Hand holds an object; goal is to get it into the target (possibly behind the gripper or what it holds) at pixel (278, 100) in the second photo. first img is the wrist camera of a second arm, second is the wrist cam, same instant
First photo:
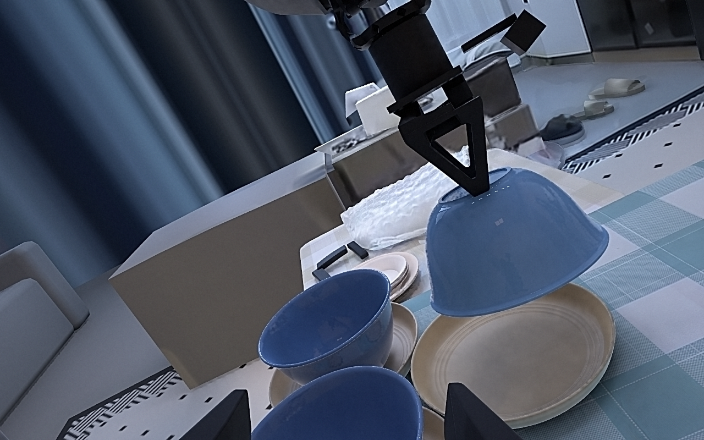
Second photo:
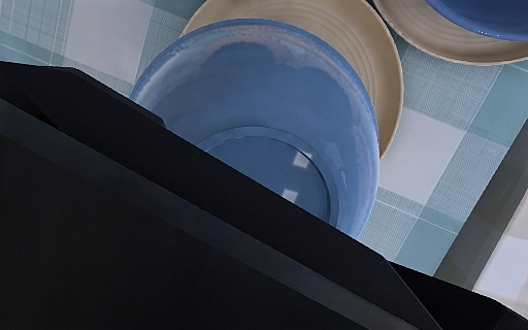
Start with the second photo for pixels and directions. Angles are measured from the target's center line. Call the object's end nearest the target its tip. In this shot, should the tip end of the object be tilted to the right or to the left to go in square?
It should be tilted to the right.
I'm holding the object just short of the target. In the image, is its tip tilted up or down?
Up
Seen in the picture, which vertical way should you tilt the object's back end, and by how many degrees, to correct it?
Up, 3°
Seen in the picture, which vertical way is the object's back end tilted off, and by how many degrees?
Down, 3°
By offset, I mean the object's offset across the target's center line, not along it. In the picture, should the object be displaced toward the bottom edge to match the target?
No
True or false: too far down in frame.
True
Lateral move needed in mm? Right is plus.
10.8 mm
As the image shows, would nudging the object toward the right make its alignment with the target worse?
No
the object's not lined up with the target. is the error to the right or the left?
to the left
